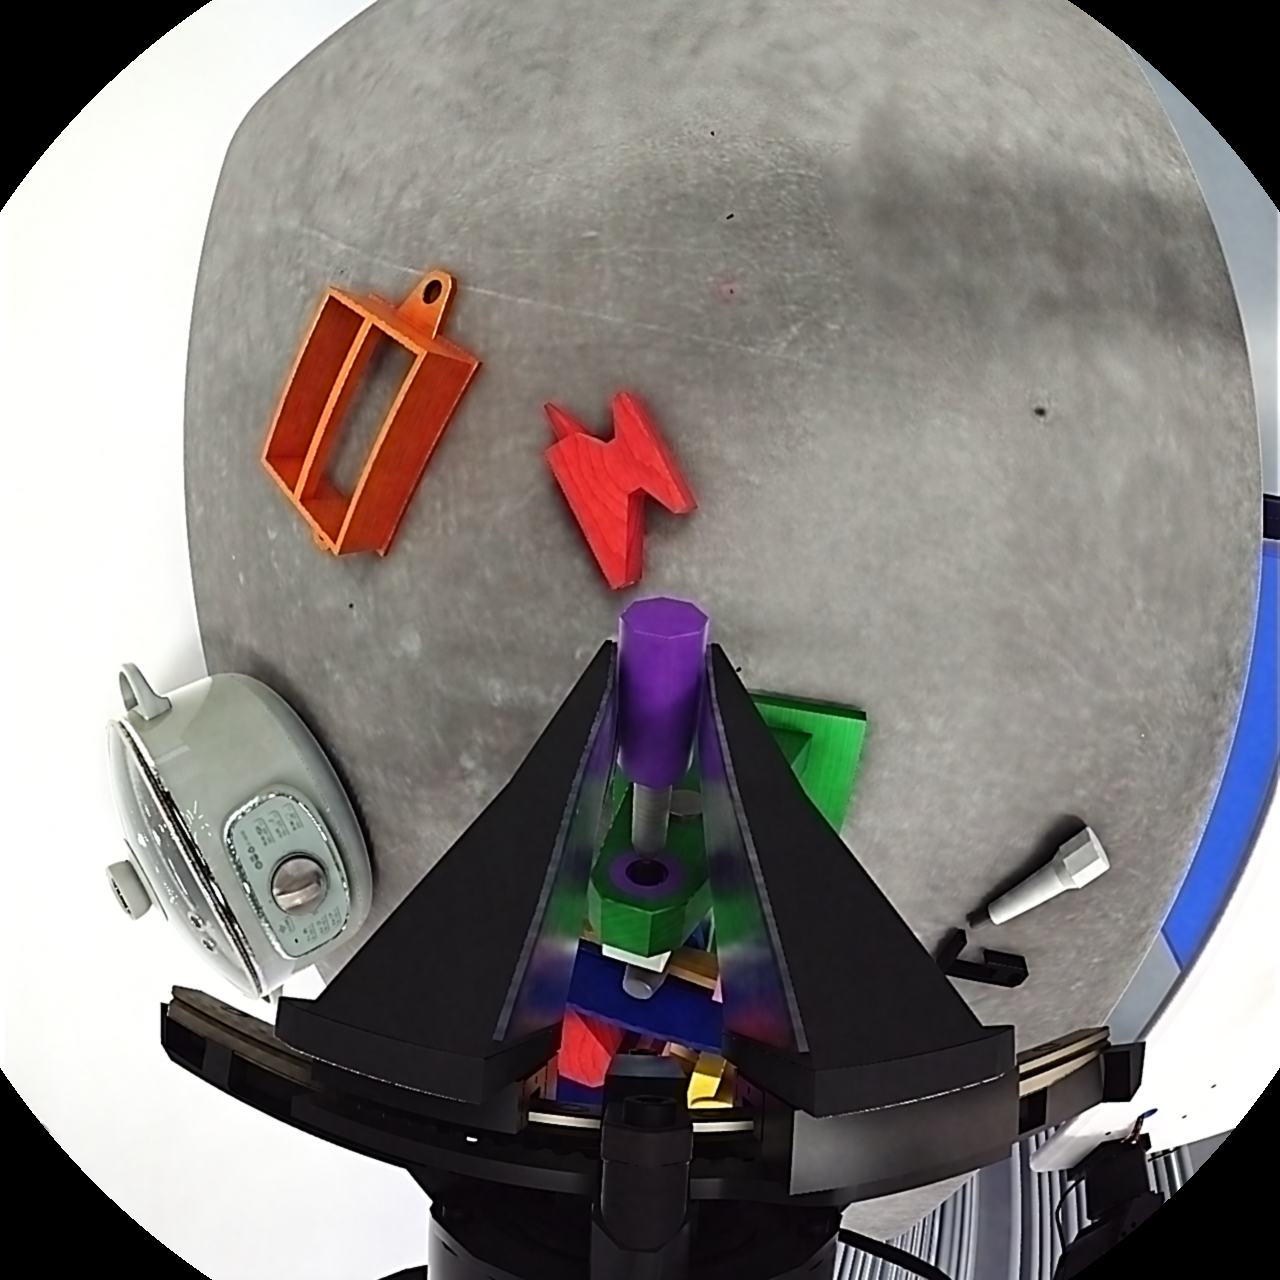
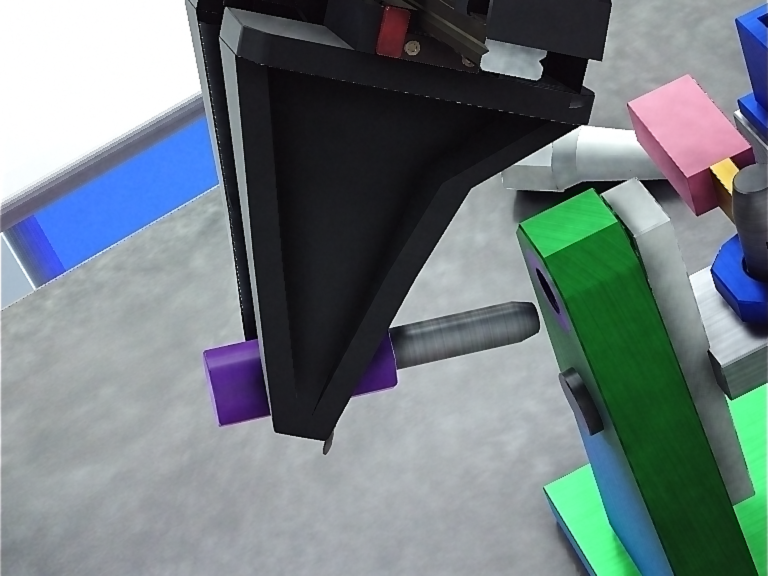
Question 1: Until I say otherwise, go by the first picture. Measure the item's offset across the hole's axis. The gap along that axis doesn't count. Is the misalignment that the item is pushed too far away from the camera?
Yes

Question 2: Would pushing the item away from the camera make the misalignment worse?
Yes

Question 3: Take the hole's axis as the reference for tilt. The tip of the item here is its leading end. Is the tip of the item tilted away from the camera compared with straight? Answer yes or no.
yes
